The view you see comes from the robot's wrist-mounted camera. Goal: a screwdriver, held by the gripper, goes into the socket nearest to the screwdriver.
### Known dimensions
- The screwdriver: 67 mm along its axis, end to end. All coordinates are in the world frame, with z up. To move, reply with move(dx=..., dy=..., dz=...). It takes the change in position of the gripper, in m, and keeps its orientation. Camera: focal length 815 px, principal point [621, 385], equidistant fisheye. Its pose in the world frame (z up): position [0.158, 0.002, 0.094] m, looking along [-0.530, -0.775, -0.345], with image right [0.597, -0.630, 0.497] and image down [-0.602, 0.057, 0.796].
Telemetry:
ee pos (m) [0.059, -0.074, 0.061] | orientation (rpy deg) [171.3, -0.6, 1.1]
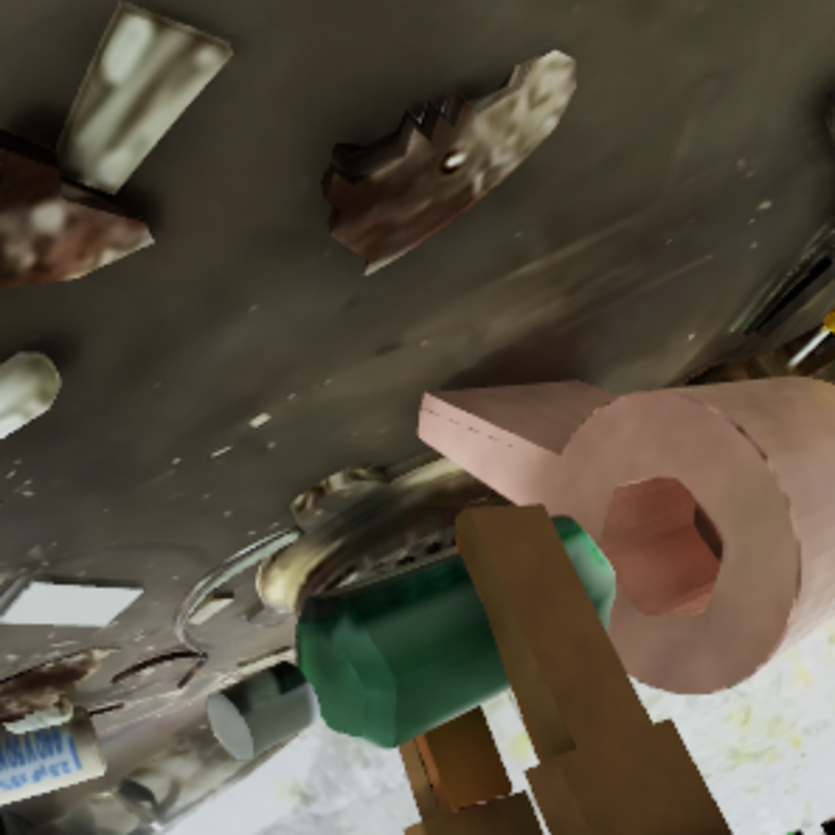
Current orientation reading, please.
[171.3, -0.6, 1.1]
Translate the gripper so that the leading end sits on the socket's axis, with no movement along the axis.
move(dx=-0.003, dy=0.000, dz=0.000)
